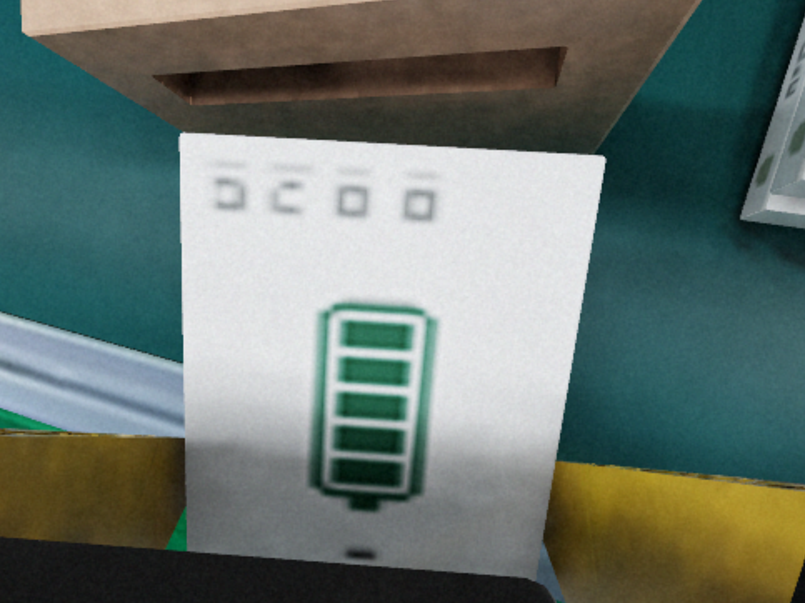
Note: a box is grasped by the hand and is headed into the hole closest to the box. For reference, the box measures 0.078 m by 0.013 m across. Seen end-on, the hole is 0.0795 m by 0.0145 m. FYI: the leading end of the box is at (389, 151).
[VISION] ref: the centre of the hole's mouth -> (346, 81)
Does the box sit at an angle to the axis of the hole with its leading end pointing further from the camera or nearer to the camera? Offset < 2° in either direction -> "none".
nearer
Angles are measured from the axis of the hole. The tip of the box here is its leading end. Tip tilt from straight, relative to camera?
5° toward the camera.
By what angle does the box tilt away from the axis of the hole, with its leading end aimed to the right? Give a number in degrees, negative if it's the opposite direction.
0
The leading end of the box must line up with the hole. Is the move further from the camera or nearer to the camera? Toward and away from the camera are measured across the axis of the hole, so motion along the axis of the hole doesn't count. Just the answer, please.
further
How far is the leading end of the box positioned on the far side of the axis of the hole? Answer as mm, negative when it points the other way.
-3.5
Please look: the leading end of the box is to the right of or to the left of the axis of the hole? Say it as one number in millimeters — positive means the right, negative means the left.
9.4
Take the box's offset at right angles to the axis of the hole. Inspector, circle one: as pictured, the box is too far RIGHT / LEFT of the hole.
Right
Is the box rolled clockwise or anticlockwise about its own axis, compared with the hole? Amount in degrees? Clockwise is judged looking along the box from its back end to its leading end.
13° clockwise
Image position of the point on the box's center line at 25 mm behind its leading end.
(379, 281)
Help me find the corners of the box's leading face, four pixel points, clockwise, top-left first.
(177, 131), (608, 154), (577, 169), (202, 148)
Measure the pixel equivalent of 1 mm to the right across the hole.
5.0
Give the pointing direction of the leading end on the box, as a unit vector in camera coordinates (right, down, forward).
[0.06, -0.97, -0.22]
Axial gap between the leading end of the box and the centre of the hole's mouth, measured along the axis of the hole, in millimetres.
13.8 mm
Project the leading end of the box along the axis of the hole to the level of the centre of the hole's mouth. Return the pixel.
(394, 75)
